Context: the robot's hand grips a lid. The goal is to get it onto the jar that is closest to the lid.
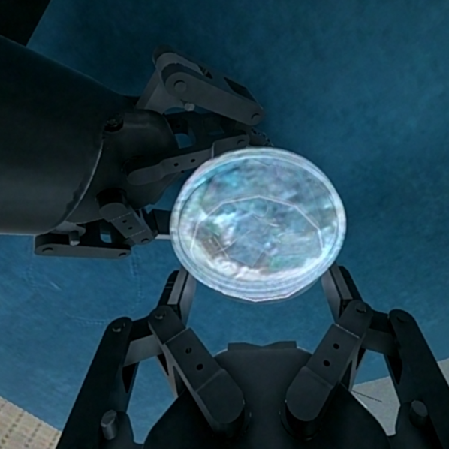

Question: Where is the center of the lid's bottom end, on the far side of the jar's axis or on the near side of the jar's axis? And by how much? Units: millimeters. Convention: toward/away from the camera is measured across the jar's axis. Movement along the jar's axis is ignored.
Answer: near side, 32 mm
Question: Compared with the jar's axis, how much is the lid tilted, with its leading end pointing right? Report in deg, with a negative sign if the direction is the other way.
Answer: -3.6
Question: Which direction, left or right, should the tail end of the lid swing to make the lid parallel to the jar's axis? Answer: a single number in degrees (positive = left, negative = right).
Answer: 3.6
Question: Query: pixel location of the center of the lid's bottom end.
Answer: [257, 223]
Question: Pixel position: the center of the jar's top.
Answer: [257, 253]
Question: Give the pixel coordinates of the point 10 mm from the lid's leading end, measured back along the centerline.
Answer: [258, 233]
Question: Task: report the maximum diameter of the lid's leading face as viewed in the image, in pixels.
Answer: 166 px
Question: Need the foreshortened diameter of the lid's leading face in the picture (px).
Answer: 135 px
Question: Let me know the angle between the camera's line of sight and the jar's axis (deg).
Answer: 42.5°
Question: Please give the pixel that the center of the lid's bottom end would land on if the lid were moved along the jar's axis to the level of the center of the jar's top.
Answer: [258, 215]
